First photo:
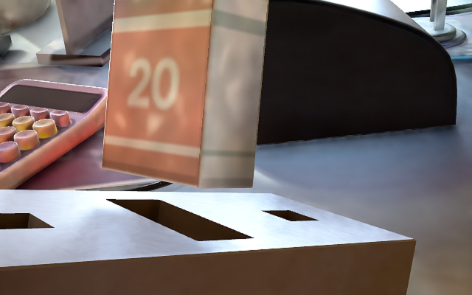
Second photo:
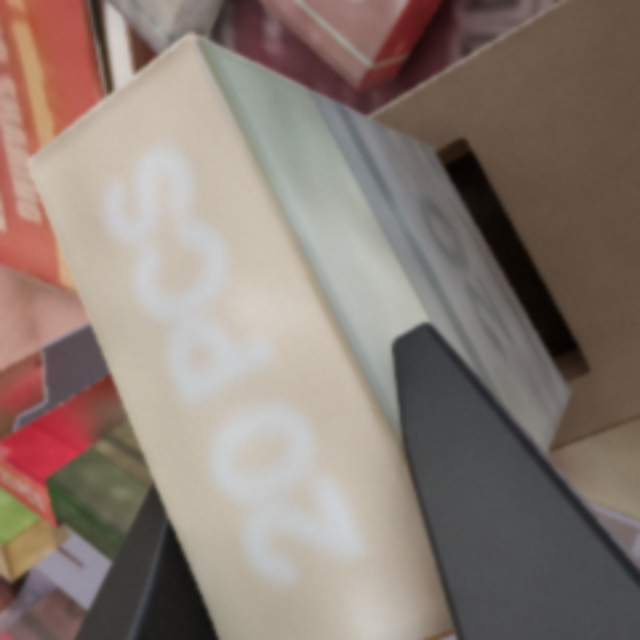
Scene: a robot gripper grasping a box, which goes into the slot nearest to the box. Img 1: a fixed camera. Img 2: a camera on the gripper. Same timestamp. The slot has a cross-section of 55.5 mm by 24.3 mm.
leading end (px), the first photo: (173, 177)
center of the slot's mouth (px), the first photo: (176, 217)
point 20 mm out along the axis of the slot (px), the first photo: (184, 160)
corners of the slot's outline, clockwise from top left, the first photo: (104, 199), (159, 199), (255, 238), (197, 241)
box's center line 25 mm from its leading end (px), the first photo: (179, 104)
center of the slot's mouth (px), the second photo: (474, 275)
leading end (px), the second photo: (447, 292)
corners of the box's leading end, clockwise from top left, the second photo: (338, 203), (432, 145), (573, 395), (462, 444)
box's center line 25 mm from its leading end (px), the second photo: (411, 302)
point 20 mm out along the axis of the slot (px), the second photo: (459, 287)
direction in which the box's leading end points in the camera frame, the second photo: [0.40, 0.04, 0.91]
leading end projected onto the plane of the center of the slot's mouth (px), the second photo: (458, 284)
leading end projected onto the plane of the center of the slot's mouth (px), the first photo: (166, 217)
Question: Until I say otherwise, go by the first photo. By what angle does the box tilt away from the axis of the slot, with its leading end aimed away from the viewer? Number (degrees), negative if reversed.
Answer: -3
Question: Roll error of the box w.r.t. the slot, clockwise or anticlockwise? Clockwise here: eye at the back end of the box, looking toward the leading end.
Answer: anticlockwise
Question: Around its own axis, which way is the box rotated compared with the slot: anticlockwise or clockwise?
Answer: anticlockwise
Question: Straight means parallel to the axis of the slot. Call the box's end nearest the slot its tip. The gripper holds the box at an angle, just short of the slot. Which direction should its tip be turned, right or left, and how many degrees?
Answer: Left, 4 degrees
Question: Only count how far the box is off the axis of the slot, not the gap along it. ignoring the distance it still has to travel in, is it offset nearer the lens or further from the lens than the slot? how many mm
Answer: nearer the lens, 2.5 mm
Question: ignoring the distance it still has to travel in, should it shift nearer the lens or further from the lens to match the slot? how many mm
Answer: further from the lens, 2.5 mm
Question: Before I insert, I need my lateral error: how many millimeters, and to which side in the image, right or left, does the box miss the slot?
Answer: 3.1 mm, left
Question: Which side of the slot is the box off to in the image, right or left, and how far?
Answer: Left, 3.1 mm
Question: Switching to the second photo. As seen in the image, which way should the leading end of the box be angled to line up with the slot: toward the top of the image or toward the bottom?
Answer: top
